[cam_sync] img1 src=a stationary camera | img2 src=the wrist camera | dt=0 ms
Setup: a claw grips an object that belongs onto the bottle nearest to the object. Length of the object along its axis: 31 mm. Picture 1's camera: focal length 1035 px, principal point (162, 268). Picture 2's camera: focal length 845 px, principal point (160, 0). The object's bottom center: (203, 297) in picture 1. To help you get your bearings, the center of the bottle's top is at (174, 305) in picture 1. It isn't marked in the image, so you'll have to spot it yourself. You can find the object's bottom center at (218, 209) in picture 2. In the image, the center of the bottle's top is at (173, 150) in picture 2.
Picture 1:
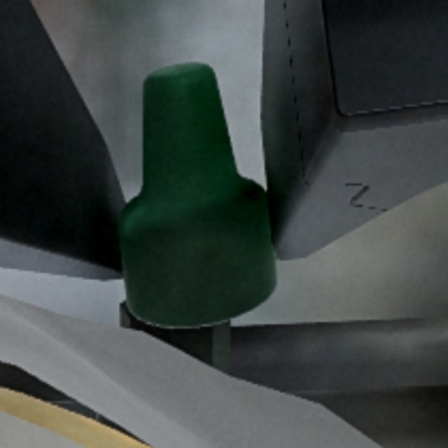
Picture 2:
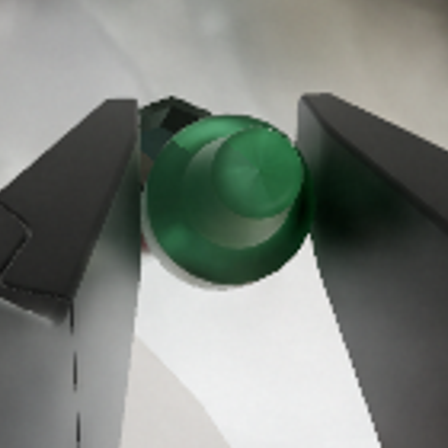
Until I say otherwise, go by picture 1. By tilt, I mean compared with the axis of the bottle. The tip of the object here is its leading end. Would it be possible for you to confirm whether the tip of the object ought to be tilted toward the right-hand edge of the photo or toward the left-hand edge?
It ought to be tilted toward the left-hand edge.
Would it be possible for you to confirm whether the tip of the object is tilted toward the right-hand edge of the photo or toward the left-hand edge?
It is tilted toward the right-hand edge.
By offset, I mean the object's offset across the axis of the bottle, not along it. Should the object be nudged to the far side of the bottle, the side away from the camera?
Yes
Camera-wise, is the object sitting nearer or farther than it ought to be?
nearer
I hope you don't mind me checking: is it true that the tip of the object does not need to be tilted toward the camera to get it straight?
No
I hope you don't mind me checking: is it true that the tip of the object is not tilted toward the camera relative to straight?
Yes
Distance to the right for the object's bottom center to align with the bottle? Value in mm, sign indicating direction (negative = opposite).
-4.0
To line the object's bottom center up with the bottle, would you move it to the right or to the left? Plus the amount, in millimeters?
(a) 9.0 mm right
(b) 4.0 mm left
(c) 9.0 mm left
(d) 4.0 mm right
b
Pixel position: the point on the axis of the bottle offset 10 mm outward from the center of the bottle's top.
(174, 239)
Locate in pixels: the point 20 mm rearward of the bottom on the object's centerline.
(179, 153)
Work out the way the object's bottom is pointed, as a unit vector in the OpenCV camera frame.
[0.16, 0.91, 0.37]
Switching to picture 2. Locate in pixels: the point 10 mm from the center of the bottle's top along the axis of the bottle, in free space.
(187, 131)
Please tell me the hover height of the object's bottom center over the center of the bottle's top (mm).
5.1
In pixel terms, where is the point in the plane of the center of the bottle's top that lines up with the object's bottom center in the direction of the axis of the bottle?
(209, 216)
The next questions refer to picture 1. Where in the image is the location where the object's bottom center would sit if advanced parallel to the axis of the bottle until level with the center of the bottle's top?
(203, 331)
